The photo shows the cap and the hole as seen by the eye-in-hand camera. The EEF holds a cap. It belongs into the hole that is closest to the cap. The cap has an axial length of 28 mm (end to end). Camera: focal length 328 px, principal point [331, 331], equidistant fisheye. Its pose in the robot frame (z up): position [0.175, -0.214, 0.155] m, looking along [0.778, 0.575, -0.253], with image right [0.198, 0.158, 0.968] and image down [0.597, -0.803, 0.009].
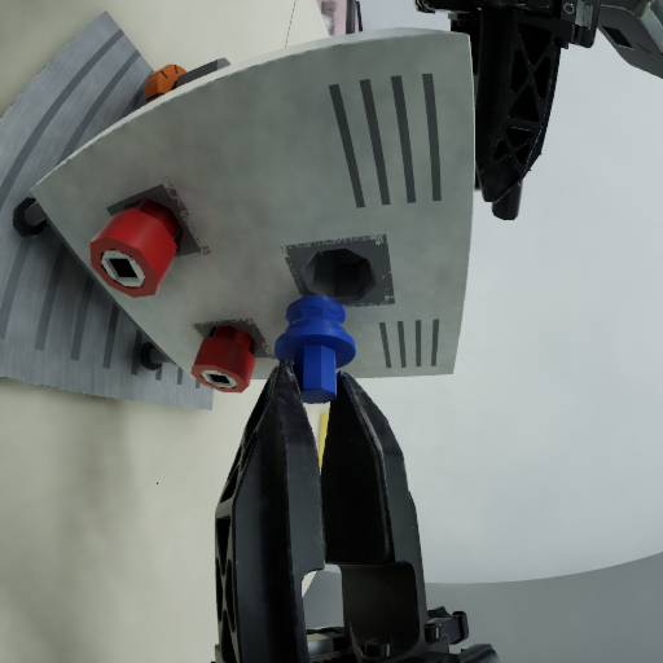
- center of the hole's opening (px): [339, 275]
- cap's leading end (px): [315, 309]
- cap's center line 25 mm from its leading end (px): [315, 386]
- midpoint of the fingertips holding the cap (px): [308, 368]
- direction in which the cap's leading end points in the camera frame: [-0.02, -0.85, 0.52]
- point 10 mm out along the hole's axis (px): [336, 301]
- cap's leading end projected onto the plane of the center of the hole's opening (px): [317, 298]
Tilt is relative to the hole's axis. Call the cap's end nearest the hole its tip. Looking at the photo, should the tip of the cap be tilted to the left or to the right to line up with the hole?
To the right.
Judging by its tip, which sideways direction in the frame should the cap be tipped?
Right
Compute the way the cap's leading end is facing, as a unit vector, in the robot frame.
[-0.11, 0.98, -0.16]
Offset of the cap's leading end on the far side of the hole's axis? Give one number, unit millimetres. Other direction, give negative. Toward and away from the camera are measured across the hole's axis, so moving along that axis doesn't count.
11.1
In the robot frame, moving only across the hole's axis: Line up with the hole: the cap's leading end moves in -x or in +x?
-x
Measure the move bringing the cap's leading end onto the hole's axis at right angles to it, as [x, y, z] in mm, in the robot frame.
[-8.9, 0.5, 8.6]
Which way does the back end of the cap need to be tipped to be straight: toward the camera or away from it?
The back end needs to be tipped toward the camera.
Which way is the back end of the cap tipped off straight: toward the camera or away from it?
The back end is tipped away from the camera.
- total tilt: 8 deg
